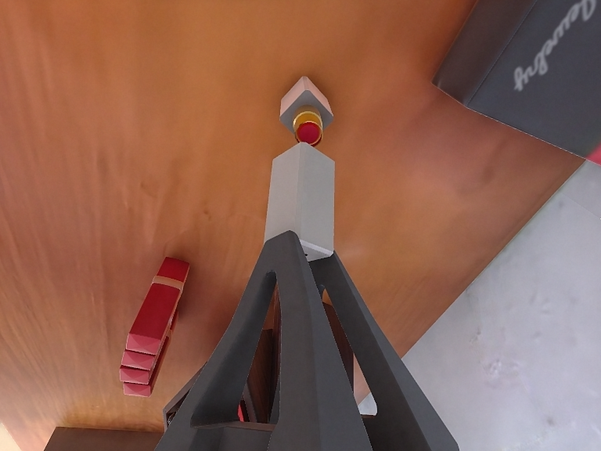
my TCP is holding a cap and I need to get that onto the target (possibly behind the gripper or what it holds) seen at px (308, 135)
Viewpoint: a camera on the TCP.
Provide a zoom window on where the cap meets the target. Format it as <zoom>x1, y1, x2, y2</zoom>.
<zoom>200, 110, 400, 310</zoom>
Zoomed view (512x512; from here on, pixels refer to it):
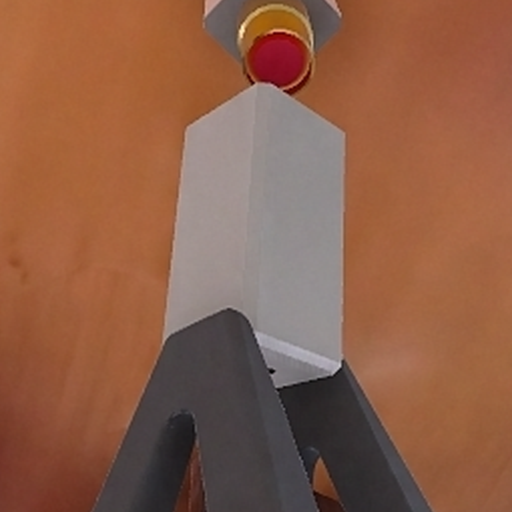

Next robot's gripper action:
Swing the cap's back end 8 deg right and 30 deg closer to the camera, pivoting on its leading end. Shift the cap 4 mm right and 9 mm closer to the camera. Then slide it straight on.

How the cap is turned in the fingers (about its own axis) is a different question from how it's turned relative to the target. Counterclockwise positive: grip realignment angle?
-3°

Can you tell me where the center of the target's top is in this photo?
(278, 65)

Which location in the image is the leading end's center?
(265, 133)

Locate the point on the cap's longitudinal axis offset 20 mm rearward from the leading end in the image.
(258, 233)

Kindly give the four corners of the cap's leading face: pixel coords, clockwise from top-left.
(180, 131), (263, 78), (350, 136), (266, 179)

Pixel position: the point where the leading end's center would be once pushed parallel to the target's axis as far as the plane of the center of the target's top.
(263, 113)

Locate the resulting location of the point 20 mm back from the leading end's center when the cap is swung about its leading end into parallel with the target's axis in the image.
(269, 189)
